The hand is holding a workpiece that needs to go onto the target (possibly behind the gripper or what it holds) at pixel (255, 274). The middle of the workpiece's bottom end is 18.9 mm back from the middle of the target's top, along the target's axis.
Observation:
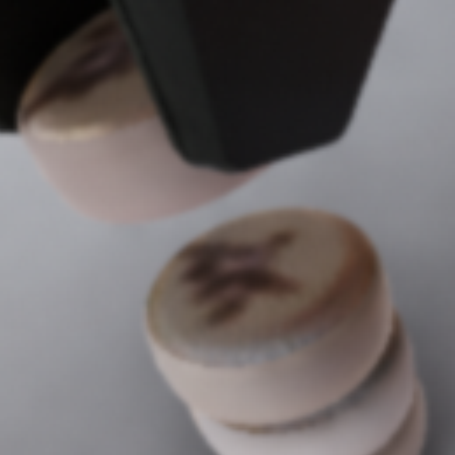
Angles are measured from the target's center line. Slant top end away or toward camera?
away

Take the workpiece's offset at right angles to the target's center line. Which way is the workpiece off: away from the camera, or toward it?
toward

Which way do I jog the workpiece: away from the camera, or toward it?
away

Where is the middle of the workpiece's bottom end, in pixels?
(193, 129)

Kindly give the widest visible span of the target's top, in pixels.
244 px

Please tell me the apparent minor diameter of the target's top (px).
148 px

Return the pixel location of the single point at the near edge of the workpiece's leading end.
(222, 208)

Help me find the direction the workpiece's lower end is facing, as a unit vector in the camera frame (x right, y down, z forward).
[0.28, 0.62, 0.73]

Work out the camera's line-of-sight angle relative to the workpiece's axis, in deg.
60°
